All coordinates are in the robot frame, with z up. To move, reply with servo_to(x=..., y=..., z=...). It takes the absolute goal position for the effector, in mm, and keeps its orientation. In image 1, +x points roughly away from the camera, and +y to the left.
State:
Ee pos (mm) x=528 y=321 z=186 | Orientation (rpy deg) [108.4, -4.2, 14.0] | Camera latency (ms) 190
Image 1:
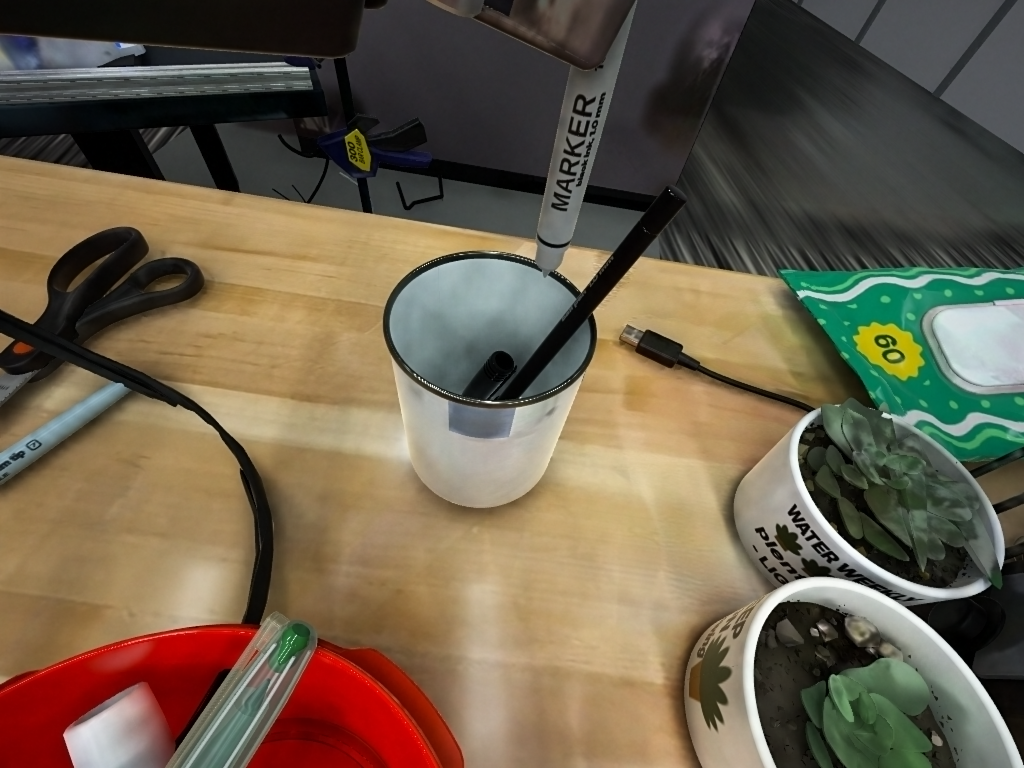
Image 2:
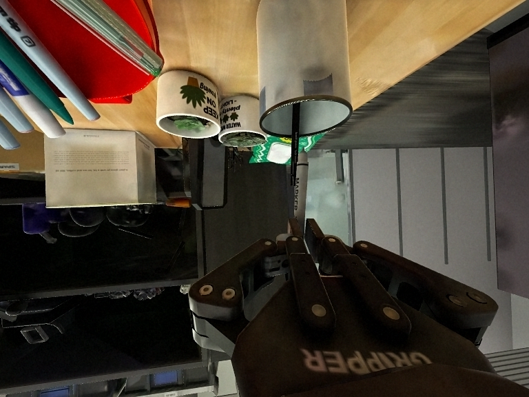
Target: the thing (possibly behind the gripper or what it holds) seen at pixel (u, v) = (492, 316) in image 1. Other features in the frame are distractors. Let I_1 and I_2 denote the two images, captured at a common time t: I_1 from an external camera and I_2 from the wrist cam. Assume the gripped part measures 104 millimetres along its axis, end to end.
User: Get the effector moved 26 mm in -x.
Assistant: servo_to(x=502, y=321, z=186)
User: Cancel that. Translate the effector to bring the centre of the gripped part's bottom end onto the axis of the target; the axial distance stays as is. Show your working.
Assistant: Now at x=528 y=321 z=186
Move by x=-7 y=16 z=0
x: 528 - 7 = 521
y: 321 + 16 = 337
z: 186 + 0 = 186
So: servo_to(x=521, y=337, z=186)
